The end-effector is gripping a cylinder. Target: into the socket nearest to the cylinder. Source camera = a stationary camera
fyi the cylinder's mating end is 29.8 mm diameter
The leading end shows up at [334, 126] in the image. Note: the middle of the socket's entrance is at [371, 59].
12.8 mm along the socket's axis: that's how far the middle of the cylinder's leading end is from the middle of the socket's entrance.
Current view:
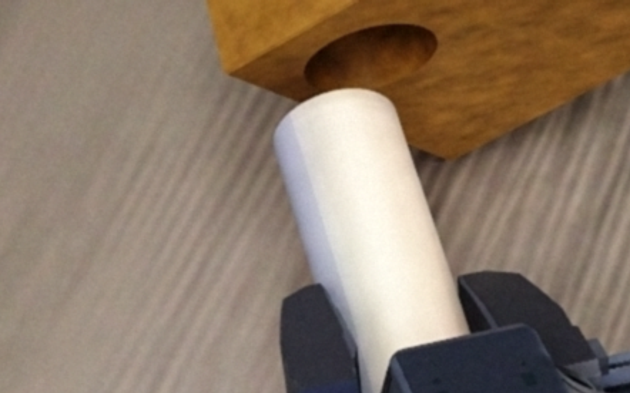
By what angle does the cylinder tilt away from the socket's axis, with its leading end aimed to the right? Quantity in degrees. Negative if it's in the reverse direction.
-2
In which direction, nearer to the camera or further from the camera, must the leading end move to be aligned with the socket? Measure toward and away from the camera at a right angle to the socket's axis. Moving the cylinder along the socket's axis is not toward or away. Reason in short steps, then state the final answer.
Leading end at [334, 126], socket at [371, 59]
Gap along the axis ≈ 12.8 mm
Pushed straight in, it lands at [321, 78]
Its miss has a component of 5.4 px further from the camera
Scale that way ≈ 1.86 px/mm
Offset = 5.4 / 1.86 = 2.9 mm
=> Nearer
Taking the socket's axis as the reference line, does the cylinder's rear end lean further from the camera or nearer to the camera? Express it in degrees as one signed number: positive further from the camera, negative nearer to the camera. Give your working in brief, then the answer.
Leading end at [334, 126]
50 mm back along its center line: [390, 306]
If it were straight, that would be at [386, 323]
The difference has a component of 12.3 px nearer to the camera
At about 1.5 px/mm, that's 12.3 / 1.5 = 8.2 mm
Its rear end leans asin(8.2 / 50) = 9° that way, so its leading end points further from the camera
=> -9
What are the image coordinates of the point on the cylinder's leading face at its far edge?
[344, 159]
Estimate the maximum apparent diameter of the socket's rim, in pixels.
138 px
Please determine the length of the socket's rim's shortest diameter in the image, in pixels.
60 px
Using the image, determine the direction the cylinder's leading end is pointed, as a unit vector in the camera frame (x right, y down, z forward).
[-0.25, -0.82, 0.52]
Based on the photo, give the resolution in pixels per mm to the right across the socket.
4.3
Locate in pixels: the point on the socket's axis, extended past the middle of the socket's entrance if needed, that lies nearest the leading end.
[384, 107]
